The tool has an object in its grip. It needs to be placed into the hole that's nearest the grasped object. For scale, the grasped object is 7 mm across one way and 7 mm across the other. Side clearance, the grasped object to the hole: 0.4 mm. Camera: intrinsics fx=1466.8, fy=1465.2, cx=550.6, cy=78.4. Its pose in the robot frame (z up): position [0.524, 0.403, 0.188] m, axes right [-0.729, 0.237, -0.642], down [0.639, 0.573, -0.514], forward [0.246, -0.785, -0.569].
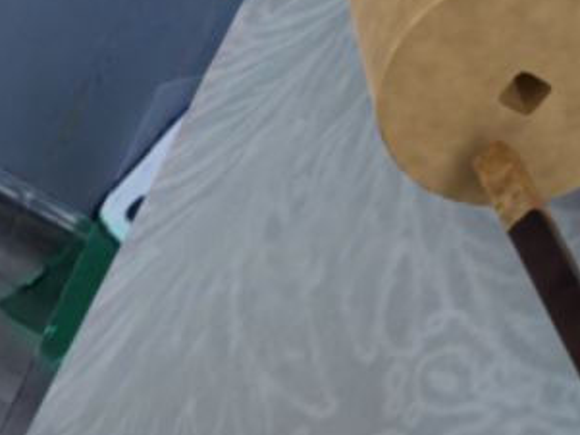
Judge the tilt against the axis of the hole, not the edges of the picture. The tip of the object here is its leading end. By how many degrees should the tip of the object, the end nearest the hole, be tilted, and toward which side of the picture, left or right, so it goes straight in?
5.4° to the right
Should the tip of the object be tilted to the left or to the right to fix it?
The tip should be tilted to the right.
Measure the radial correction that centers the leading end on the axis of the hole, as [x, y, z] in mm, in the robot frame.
[-10.6, 0.0, 1.4]
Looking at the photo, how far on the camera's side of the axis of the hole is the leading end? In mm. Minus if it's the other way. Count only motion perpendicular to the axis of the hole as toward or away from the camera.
-6.0
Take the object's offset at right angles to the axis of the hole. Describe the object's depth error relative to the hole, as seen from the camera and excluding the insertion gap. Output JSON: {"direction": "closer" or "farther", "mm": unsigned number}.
{"direction": "farther", "mm": 6.0}
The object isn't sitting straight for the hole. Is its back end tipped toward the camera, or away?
Toward
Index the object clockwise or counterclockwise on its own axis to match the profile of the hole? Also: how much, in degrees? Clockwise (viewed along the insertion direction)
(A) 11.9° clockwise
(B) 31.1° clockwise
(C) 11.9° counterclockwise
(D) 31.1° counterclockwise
C
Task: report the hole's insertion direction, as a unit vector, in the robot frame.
[0.00, -1.00, 0.00]
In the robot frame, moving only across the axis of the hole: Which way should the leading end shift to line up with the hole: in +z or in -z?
+z
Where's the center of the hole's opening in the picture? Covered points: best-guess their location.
[525, 93]
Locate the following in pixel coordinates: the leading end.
[494, 157]
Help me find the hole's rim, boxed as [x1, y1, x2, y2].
[494, 68, 555, 117]
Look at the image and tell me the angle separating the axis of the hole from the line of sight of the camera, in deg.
38.5°
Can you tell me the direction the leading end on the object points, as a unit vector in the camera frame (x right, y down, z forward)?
[-0.31, -0.49, 0.82]
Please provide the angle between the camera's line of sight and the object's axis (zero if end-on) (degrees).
36.7°
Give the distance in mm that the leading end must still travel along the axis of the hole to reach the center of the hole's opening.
6.5 mm
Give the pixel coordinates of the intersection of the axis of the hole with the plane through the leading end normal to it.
[533, 115]
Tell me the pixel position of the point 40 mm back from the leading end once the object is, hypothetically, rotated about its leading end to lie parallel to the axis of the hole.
[549, 318]
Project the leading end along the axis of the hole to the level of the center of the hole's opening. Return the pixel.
[487, 135]
